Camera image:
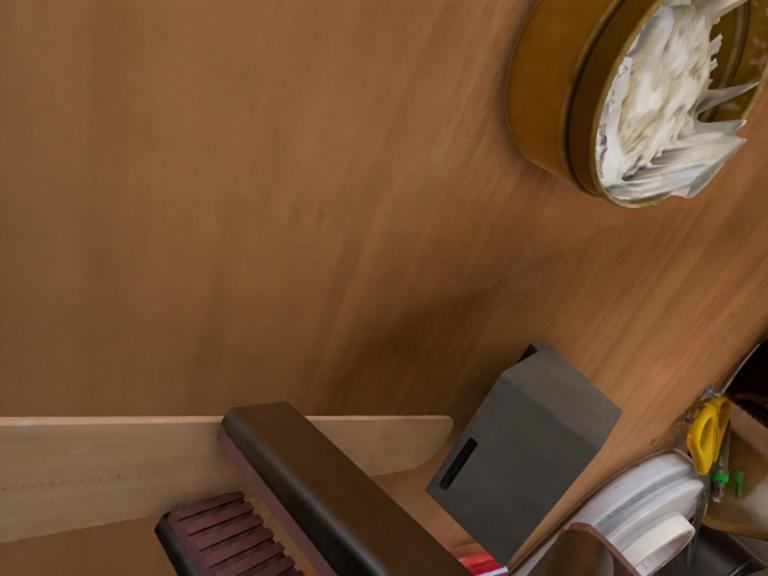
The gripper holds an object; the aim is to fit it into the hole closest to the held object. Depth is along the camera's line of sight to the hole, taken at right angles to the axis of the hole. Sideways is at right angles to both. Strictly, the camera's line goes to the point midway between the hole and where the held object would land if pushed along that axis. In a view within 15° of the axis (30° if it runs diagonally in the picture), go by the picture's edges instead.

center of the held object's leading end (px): (443, 441)
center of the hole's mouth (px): (457, 464)
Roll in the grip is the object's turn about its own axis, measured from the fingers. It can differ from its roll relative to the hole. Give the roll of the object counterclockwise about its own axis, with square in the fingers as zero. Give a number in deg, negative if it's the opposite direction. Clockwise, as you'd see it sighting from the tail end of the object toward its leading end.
0.3
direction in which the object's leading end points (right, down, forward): [0.55, 0.22, 0.81]
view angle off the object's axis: 26.8°
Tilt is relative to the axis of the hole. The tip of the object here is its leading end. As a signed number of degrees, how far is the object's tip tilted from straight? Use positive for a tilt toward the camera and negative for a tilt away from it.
-12.2°
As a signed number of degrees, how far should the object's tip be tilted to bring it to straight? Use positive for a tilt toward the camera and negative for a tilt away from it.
+12.2°
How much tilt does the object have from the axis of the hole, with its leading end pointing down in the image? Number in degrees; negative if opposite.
12.0
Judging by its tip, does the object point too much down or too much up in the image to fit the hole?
down
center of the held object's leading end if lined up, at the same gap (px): (455, 466)
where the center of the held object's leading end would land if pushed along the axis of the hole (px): (445, 439)
